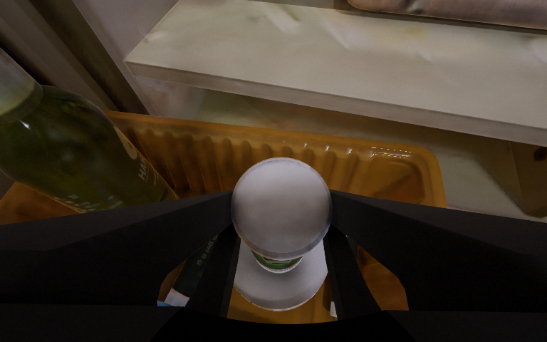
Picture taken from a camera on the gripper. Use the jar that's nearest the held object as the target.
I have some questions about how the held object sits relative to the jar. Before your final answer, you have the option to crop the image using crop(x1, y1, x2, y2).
crop(210, 180, 370, 340)
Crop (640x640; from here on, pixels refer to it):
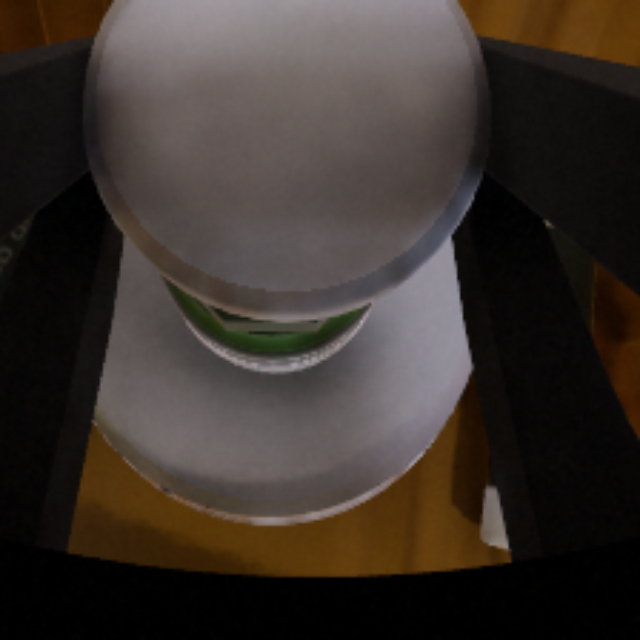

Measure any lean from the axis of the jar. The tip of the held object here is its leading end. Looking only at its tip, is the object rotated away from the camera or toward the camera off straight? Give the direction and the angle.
Away from the camera, 7°

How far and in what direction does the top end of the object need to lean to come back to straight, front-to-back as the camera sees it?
7° away from the camera

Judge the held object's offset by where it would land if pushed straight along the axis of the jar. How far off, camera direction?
2 mm too close to the camera.

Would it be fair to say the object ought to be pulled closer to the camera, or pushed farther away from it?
pushed
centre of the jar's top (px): (271, 210)
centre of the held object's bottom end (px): (285, 120)
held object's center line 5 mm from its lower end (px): (284, 104)
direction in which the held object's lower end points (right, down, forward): [0.03, 0.40, 0.92]
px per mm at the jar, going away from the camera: 8.6
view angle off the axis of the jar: 16°
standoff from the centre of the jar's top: 34 mm
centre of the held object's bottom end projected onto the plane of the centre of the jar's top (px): (287, 230)
